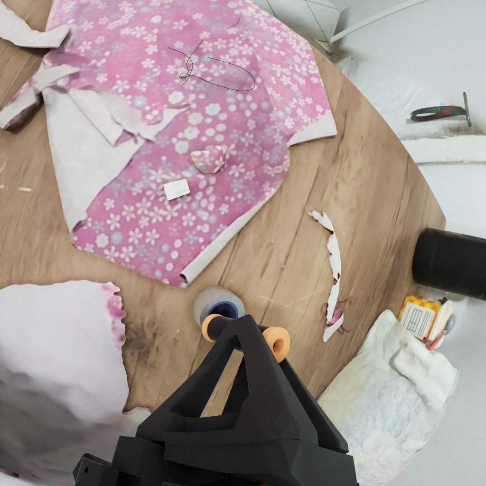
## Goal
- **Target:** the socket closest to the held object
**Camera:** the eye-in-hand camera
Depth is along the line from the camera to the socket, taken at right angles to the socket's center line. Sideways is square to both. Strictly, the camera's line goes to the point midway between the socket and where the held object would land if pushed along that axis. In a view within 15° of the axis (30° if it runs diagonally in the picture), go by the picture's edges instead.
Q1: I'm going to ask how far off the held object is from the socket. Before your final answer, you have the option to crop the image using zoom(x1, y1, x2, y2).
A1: zoom(170, 270, 320, 420)
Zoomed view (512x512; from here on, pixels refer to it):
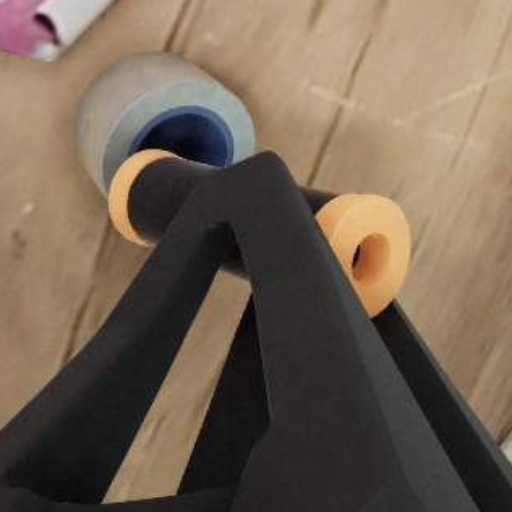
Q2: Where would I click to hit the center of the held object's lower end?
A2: [149, 196]
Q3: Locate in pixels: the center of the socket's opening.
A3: [181, 159]
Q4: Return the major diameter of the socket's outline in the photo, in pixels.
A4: 99 px
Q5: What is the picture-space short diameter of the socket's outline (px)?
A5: 82 px
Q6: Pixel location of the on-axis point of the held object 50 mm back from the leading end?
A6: [336, 251]
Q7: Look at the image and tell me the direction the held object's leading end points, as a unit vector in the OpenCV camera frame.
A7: [-0.65, 0.10, 0.75]
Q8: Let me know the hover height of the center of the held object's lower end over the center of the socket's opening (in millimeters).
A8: 7 mm
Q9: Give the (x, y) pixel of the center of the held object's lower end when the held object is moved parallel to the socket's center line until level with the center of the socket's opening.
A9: [137, 181]
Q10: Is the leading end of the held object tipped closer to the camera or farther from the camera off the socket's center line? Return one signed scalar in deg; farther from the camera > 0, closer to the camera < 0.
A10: +3.2
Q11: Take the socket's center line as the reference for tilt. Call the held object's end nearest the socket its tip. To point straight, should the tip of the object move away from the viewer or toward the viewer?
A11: toward
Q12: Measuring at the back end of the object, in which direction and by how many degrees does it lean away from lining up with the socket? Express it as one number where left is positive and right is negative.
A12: -19.0°
